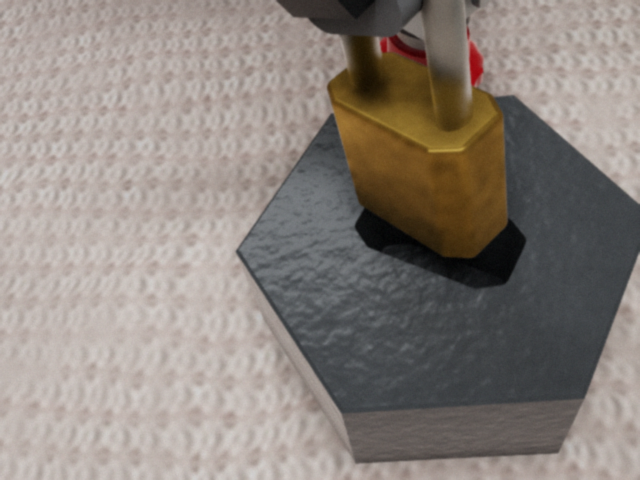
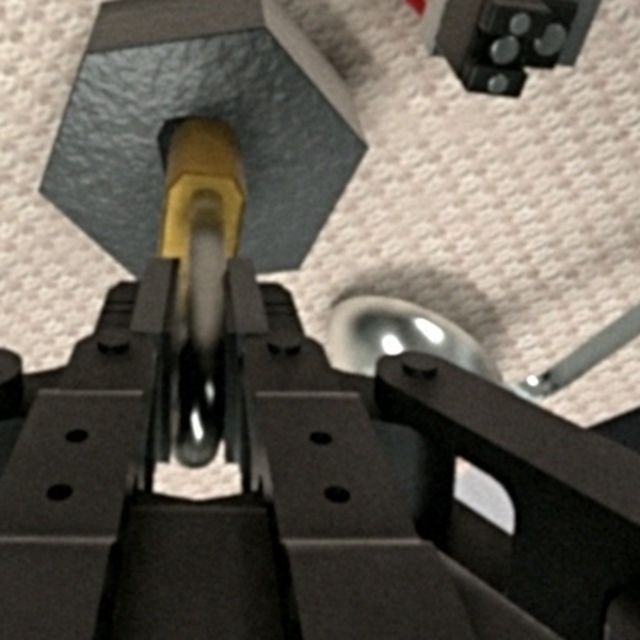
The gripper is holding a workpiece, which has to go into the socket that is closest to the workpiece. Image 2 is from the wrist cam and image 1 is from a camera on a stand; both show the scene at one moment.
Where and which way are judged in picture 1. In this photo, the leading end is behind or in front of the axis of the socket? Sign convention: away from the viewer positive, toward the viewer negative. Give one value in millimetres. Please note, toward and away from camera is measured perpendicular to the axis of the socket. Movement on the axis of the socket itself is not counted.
1.8
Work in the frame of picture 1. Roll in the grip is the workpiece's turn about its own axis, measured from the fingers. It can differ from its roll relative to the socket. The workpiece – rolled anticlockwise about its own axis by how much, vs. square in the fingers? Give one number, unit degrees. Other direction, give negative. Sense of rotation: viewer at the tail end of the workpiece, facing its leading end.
-7
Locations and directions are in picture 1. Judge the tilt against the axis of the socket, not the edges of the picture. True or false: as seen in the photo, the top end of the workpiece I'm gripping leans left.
True
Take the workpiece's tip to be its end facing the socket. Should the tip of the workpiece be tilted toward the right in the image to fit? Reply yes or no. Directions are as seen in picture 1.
no
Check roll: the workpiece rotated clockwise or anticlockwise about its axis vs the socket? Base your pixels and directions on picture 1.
clockwise
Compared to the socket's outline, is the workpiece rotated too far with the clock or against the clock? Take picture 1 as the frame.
with
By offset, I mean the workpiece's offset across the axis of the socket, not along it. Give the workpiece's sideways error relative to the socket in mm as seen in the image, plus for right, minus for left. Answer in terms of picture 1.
-2.5 mm
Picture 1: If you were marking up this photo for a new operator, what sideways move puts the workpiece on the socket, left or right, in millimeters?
Right, 2.5 mm
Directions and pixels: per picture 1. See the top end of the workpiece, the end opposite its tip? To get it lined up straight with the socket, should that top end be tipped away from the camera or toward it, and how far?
Toward the camera, 5 degrees.
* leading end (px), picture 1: (427, 205)
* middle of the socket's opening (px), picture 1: (438, 232)
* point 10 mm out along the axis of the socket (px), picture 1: (438, 207)
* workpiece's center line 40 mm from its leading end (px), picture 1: (403, 60)
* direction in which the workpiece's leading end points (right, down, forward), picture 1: [0.22, 0.62, 0.75]
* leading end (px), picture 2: (200, 179)
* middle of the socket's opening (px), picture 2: (200, 171)
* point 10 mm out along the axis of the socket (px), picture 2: (199, 192)
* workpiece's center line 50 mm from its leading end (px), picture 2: (200, 289)
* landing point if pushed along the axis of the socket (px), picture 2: (200, 162)
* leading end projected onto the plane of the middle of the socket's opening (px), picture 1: (427, 226)
